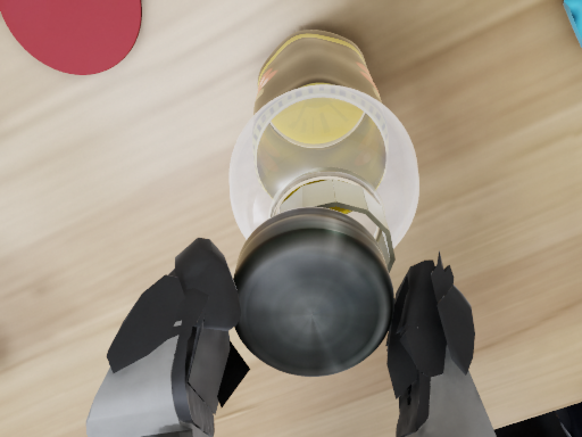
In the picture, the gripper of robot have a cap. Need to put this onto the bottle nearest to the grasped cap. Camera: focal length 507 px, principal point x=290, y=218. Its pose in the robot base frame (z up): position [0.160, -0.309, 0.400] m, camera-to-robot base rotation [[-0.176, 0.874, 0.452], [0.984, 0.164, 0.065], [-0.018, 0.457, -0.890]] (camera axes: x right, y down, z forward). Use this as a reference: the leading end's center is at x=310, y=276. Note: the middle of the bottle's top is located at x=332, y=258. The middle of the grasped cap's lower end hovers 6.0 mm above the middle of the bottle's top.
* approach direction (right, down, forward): [0.02, -0.46, 0.89]

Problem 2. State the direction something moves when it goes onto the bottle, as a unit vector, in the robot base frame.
[0.00, 0.00, -1.00]

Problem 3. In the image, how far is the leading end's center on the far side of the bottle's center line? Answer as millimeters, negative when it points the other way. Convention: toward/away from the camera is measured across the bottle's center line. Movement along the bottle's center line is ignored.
1.7

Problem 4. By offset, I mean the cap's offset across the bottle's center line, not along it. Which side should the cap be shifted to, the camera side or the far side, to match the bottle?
The camera side, 1.7 mm.
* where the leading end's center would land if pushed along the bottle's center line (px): x=310, y=264
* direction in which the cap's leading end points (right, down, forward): [0.02, -0.36, 0.93]
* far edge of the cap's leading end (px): x=315, y=339

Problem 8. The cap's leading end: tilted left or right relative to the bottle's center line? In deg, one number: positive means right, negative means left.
0

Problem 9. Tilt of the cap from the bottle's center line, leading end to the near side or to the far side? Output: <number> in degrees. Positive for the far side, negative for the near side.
6
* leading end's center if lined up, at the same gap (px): x=333, y=269
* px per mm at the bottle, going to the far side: 3.0
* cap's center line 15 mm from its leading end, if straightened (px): x=311, y=309

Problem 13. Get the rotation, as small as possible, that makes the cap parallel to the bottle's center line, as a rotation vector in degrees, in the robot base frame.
[-1, 6, 0]
